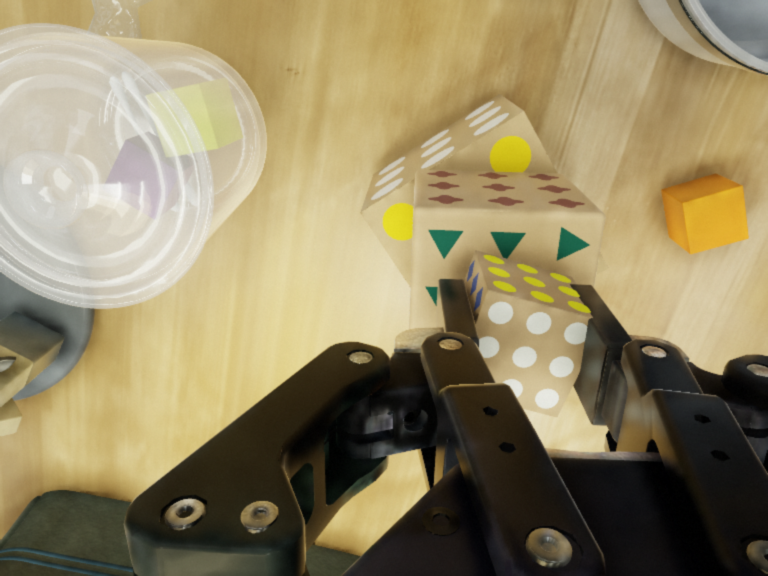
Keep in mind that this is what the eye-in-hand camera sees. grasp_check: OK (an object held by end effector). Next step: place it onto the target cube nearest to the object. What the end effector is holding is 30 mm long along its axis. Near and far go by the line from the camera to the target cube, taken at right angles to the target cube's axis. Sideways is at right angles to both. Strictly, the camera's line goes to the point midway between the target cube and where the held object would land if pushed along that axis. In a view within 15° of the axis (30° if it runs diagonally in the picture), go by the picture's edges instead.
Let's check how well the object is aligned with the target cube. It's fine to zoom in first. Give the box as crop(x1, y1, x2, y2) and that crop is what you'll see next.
crop(360, 140, 700, 480)
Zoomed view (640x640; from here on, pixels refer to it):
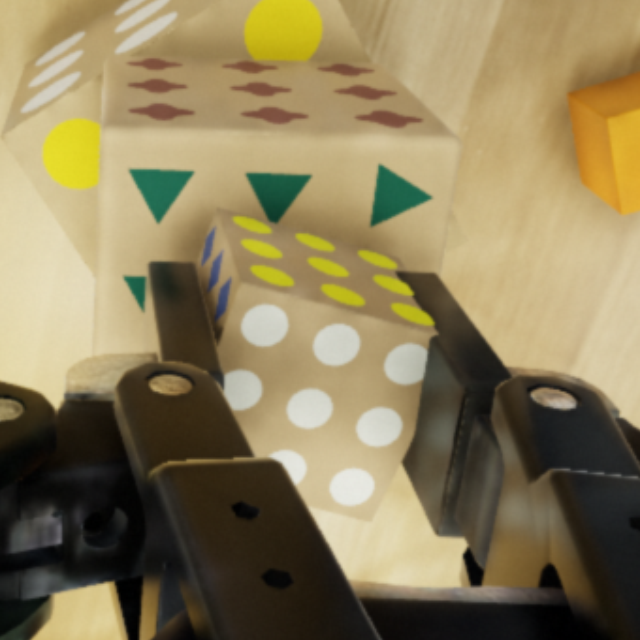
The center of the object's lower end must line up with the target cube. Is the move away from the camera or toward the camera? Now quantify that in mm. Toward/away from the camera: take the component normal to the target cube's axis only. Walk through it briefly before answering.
Leading end at (274,315), target cube at (266,298)
Gap along the axis ≈ 1.9 mm
Pushed straight on, it lands at (273,310)
Its miss has a component of 14.1 px away from the camera
Scale that way ≈ 5.74 px/mm
Offset = 14.1 / 5.74 = 2.5 mm
Final answer: Toward, 2.5 mm
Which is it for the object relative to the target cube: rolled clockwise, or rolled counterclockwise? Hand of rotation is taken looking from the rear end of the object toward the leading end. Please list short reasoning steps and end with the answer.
Across its leading end, its midline runs from (184,291) to (363,339)
Matched to the target cube, that would run from (180,312) to (369,318)
So it's rolled about 14° clockwise
Final answer: Clockwise
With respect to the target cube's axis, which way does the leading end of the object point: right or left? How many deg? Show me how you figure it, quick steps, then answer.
Leading end at (274,315)
20 mm back along its center line: (296,375)
If it were straight, that would be at (293,375)
The difference has a component of 2.9 px right
At about 7.26 px/mm, that's 2.9 / 7.26 = 0.4 mm
Its rear end leans asin(0.4 / 20) = 1° that way, so its leading end points left
Final answer: Left, 1°
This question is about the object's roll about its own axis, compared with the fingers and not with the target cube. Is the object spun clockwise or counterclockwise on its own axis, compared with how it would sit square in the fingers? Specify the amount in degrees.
Clockwise, 14°
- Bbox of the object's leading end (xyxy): [156, 205, 399, 418]
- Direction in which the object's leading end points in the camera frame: [0.04, -0.38, 0.92]
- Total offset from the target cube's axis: 2.5 mm
